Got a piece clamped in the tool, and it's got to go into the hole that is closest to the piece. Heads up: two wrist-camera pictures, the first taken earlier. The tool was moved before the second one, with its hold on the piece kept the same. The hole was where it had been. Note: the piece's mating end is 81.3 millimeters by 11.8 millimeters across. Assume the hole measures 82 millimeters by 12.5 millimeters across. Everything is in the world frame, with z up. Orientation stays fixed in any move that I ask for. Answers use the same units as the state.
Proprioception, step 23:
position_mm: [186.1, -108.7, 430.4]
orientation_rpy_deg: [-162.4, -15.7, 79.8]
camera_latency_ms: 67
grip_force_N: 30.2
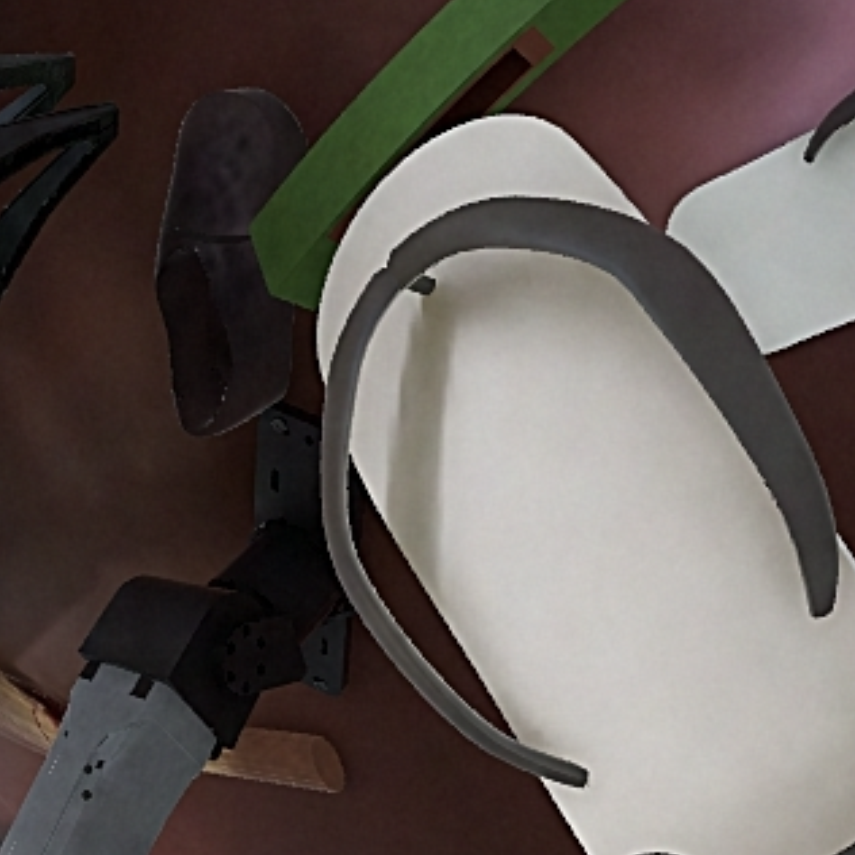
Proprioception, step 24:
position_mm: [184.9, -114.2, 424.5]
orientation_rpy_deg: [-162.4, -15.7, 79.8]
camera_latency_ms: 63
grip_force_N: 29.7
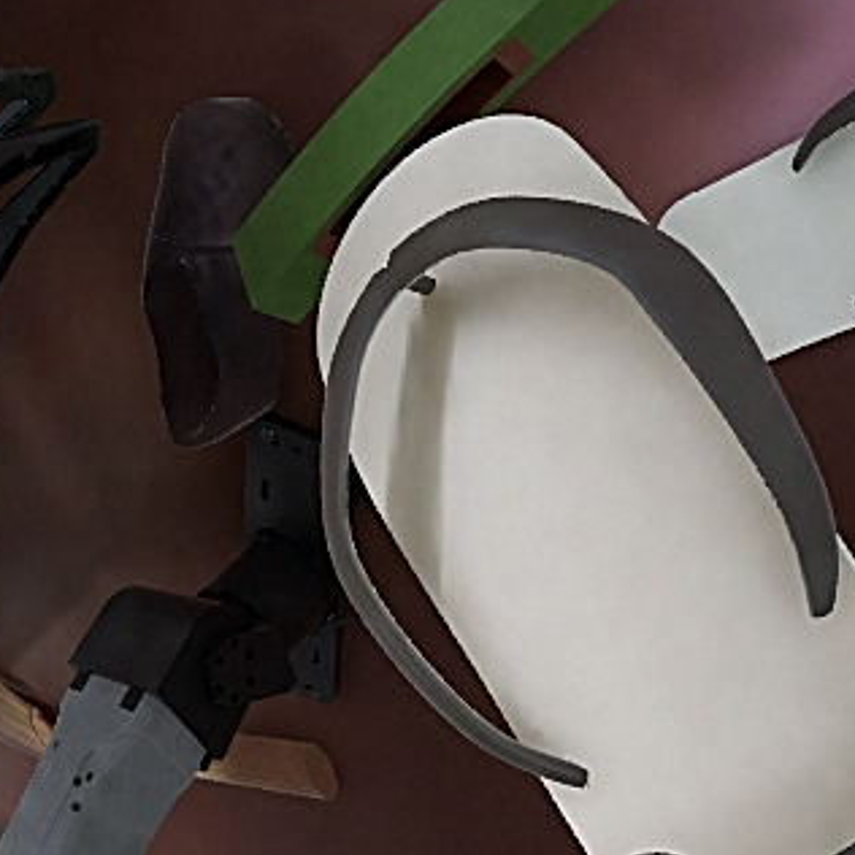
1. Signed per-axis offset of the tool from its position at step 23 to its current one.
[-1.2, -5.5, -5.9]
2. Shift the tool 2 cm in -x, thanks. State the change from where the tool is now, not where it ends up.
[-20.0, 0.0, 0.0]
